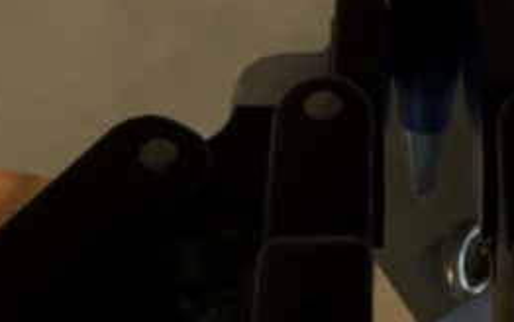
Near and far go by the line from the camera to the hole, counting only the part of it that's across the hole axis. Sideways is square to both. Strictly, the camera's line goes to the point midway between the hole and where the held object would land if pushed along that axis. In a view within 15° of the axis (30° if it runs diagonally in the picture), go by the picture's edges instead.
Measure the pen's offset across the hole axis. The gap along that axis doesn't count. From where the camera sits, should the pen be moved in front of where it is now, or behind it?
in front

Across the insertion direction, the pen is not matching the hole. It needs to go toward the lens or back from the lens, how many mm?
Toward the lens, 6.4 mm.

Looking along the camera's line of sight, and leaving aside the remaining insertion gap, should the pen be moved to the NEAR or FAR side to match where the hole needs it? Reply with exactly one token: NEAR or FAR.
NEAR

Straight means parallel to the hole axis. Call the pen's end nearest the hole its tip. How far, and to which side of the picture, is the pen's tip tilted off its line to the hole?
26° to the left

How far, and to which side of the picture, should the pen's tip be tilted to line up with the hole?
26° to the right
